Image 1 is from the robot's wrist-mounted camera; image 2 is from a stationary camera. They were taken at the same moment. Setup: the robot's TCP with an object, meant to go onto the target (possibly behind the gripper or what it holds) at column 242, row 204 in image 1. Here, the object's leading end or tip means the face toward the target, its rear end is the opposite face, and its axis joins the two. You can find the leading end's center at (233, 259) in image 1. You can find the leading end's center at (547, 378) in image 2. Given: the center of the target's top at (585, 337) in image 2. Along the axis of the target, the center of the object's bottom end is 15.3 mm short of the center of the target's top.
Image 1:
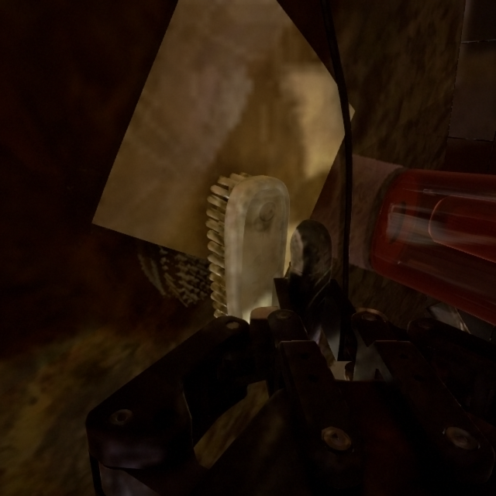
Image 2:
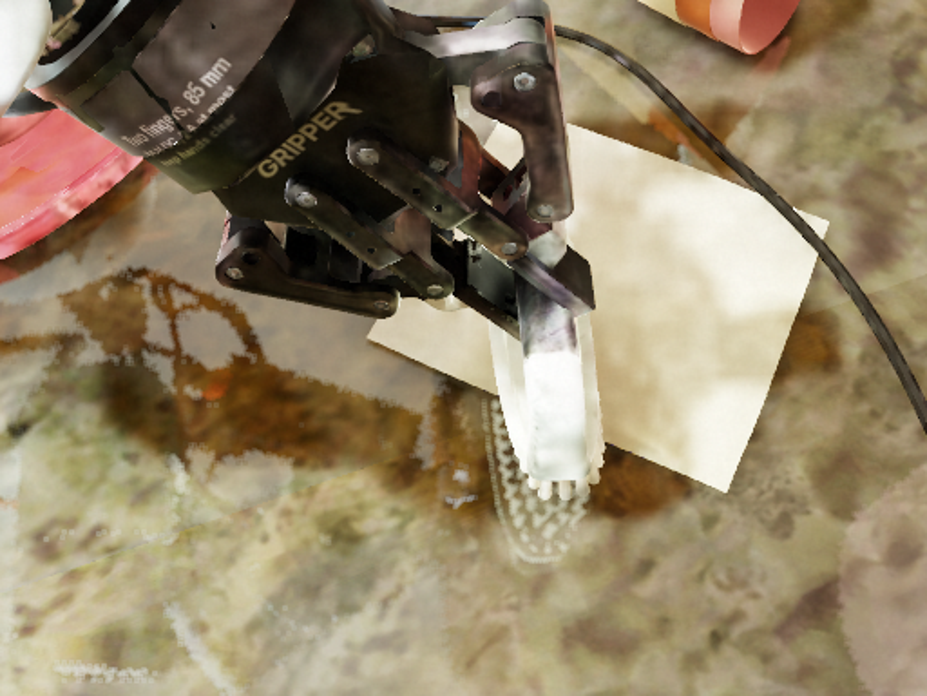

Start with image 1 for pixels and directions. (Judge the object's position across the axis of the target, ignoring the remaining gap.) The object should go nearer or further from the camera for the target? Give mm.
Further, 3.6 mm.

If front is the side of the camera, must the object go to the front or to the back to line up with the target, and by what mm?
To the back, 3.6 mm.

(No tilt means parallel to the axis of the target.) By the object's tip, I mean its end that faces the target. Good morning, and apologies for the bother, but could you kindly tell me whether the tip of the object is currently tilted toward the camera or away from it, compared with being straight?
Away

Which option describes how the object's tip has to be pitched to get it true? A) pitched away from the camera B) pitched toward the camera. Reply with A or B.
B

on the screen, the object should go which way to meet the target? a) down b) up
b

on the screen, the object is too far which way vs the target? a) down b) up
a

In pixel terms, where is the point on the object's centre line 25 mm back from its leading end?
(262, 275)

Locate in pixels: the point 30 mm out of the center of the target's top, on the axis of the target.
(277, 216)

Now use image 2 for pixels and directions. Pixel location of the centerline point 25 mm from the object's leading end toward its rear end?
(550, 343)

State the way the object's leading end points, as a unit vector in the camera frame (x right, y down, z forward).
[0.03, 0.53, 0.85]

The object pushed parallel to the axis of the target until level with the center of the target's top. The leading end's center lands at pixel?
(545, 397)

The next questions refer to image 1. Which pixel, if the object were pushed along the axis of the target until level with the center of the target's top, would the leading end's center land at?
(217, 251)
